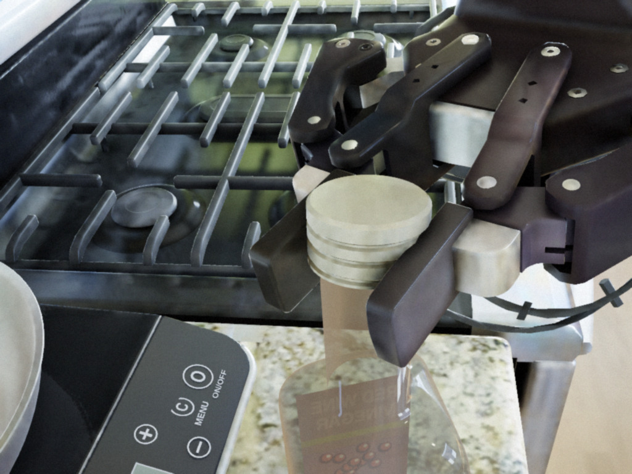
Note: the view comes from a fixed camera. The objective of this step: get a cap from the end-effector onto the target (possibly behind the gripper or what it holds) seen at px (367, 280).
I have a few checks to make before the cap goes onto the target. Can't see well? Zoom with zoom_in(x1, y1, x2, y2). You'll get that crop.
zoom_in(300, 150, 500, 350)
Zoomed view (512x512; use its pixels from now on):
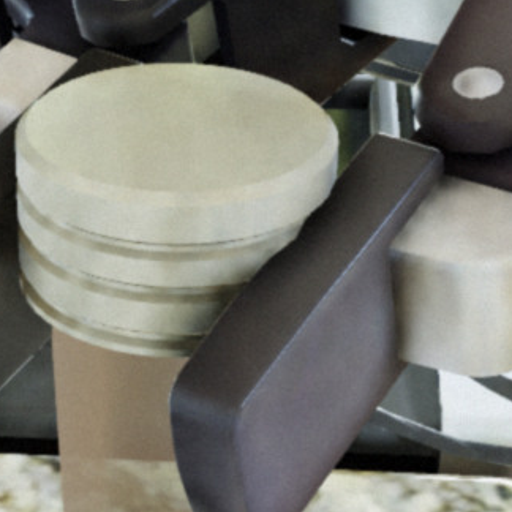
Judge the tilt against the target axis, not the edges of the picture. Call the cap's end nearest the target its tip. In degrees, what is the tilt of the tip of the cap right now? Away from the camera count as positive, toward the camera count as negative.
-9°
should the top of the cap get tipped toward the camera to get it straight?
yes
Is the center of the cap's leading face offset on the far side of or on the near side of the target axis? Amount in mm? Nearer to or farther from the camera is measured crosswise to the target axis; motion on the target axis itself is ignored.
Far side, 0.7 mm
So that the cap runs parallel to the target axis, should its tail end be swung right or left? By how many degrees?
Left, 1°
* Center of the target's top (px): (172, 333)
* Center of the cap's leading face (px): (173, 274)
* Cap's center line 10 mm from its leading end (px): (174, 186)
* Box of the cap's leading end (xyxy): [19, 203, 328, 358]
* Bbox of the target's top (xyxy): [51, 257, 295, 419]
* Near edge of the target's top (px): (172, 420)
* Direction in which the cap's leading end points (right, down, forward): [0.02, 0.88, 0.48]
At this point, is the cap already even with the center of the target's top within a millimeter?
No
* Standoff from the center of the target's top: 7.3 mm
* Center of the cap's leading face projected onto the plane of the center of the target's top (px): (173, 329)
